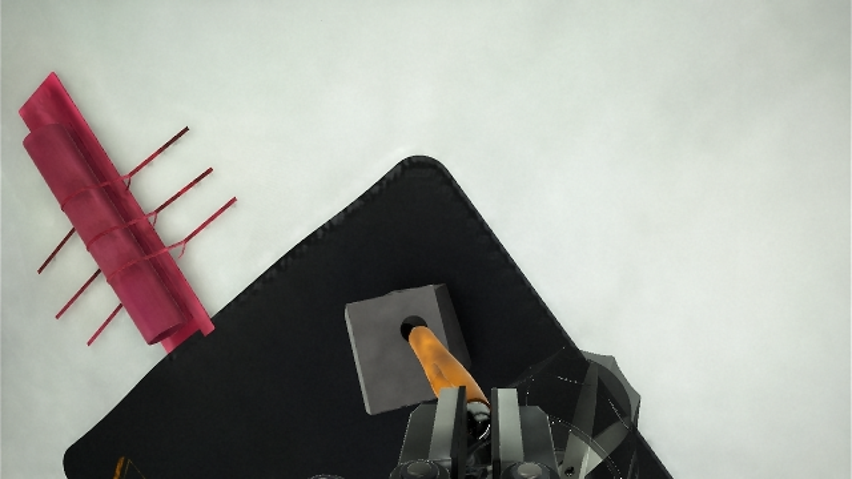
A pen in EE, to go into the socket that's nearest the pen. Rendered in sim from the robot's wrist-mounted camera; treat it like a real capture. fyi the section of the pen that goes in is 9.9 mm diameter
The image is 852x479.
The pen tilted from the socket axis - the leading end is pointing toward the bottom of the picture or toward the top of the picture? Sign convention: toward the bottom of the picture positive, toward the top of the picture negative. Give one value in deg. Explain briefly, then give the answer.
Leading end at x=415, y=329
50 mm back along its center line: x=432, y=355
If it were straight, that would be at x=430, y=318
The difference has a component of 37.0 px toward the bottom of the picture
At about 2.82 px/mm, that's 37.0 / 2.82 = 13.1 mm
Its back end leans asin(13.1 / 50) = 15° that way, so its leading end points toward the top of the picture
Answer: -15
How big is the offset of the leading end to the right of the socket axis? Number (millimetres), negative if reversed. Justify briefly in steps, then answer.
Leading end at x=415, y=329, socket at x=414, y=329
Gap along the axis ≈ 2.3 mm
Pushed straight in, it lands at x=414, y=330
Its miss has a component of 0.6 px to the right
Scale that way ≈ 2.34 px/mm
Offset = 0.6 / 2.34 = 0.3 mm
Answer: 0.3
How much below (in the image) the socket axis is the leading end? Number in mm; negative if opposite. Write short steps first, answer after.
Leading end at x=415, y=329, socket at x=414, y=329
Gap along the axis ≈ 2.3 mm
Pushed straight in, it lands at x=414, y=330
Its miss has a component of 1.0 px toward the bottom of the picture
Scale that way ≈ 2.36 px/mm
Offset = 1.0 / 2.36 = 0.4 mm
Answer: 0.4
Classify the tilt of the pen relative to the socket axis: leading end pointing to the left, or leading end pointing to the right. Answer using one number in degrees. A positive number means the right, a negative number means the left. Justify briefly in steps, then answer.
Leading end at x=415, y=329
50 mm back along its center line: x=432, y=355
If it were straight, that would be at x=430, y=318
The difference has a component of 3.3 px to the right
At about 2.79 px/mm, that's 3.3 / 2.79 = 1.2 mm
Its back end leans asin(1.2 / 50) = 1° that way, so its leading end points to the left
Answer: -1
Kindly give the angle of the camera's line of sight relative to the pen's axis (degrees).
13
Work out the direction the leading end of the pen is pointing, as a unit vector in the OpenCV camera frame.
[-0.14, -0.07, 0.99]
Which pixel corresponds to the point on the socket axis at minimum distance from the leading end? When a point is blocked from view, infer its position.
x=414, y=328
